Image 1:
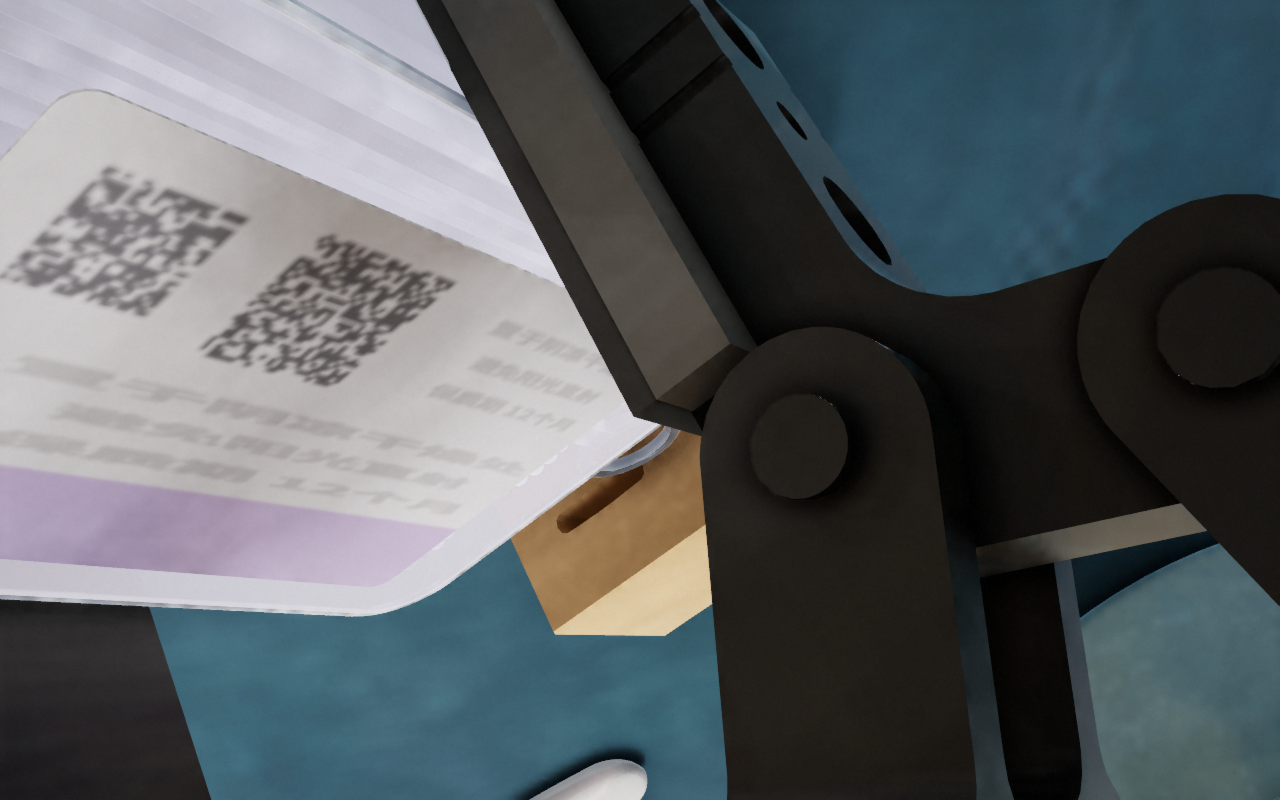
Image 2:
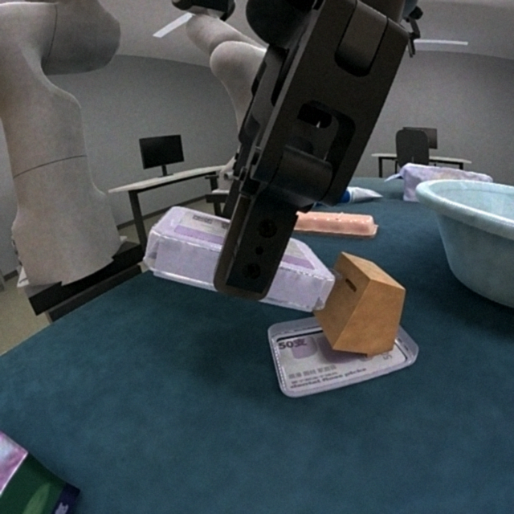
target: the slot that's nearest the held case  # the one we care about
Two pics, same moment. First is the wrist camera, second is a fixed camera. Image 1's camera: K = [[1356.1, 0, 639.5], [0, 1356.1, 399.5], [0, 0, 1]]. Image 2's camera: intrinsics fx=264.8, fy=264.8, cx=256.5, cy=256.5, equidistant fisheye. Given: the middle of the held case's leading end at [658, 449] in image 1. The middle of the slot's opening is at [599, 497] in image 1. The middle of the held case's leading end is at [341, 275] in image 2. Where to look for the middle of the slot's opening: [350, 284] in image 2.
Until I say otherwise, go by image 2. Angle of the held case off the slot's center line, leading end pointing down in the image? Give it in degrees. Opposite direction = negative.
-1
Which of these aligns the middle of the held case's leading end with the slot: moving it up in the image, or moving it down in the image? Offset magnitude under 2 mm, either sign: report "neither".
Down
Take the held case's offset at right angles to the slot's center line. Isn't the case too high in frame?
Yes
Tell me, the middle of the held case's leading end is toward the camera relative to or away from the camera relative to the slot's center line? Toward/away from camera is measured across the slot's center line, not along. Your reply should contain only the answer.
Away
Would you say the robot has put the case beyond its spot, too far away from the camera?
Yes
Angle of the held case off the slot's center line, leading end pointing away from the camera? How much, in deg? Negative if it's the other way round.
-1
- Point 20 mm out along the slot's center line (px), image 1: [497, 479]
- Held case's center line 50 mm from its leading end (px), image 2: [259, 253]
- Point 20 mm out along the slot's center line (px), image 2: [320, 276]
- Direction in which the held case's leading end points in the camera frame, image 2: [0.94, 0.25, 0.22]
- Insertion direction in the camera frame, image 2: [0.94, 0.26, 0.23]
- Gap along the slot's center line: 1.8 mm
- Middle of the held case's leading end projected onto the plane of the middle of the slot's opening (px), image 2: [343, 276]
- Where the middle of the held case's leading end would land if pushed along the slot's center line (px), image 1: [665, 451]
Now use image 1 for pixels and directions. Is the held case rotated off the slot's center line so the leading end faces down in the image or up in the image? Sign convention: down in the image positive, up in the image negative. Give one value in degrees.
1
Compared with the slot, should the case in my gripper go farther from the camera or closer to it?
It should go farther from the camera.
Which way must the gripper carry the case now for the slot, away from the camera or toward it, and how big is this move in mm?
Away from the camera, 7.6 mm.
